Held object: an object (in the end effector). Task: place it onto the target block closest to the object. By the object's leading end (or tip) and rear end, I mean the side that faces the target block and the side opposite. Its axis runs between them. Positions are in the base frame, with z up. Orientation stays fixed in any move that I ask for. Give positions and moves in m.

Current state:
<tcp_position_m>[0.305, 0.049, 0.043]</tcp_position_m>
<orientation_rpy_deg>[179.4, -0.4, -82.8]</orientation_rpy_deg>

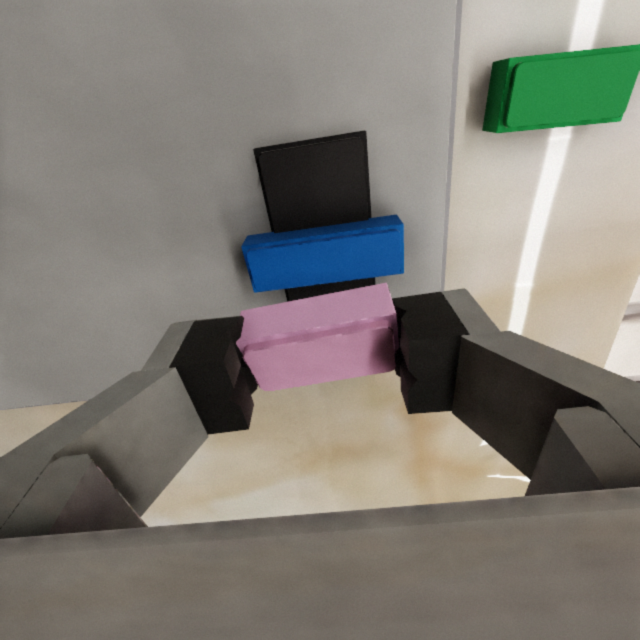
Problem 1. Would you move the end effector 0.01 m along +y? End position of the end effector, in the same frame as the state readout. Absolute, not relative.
[0.305, 0.059, 0.043]
